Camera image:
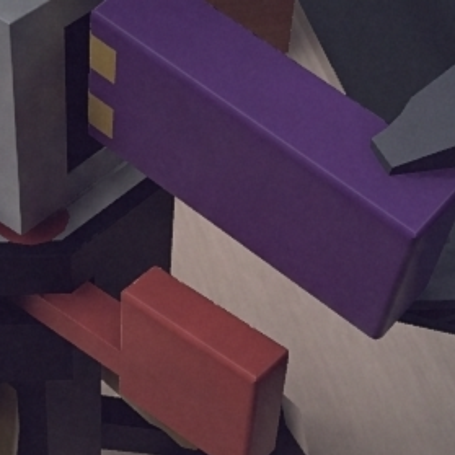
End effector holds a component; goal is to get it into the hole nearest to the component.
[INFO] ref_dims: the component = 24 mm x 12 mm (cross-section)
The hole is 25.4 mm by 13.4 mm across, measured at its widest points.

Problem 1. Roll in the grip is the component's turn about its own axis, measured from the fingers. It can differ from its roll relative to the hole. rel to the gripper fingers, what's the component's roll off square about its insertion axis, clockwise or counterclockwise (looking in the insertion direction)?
counterclockwise
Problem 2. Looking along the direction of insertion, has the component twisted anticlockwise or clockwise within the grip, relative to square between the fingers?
anticlockwise
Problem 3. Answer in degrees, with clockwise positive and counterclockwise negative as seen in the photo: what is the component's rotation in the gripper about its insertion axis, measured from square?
-8°
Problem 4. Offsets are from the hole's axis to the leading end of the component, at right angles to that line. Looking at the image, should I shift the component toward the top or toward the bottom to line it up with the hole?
Shift it toward the bottom of the image.
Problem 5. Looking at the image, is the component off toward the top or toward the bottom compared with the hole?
It's off toward the top of the image.
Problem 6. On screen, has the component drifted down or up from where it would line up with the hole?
Up
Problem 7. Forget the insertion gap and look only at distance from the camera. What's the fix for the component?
Move it away from the camera.
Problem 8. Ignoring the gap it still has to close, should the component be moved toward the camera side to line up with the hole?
No
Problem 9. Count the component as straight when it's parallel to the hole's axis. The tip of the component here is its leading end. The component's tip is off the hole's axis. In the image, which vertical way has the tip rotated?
Up
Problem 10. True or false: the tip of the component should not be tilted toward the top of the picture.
True
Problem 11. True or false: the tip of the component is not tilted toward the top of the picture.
False
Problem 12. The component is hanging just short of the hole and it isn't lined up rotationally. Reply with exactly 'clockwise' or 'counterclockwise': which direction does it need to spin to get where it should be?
clockwise
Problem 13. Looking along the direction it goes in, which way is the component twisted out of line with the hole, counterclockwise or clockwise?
It's twisted 8° counterclockwise out of line.
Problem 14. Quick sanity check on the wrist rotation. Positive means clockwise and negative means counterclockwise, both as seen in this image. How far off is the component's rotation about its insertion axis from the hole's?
-8°
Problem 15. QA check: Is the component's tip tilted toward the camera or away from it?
The tip is tilted 7° toward the camera.
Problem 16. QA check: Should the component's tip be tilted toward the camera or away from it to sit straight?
The tip should be tilted 7° away from the camera.
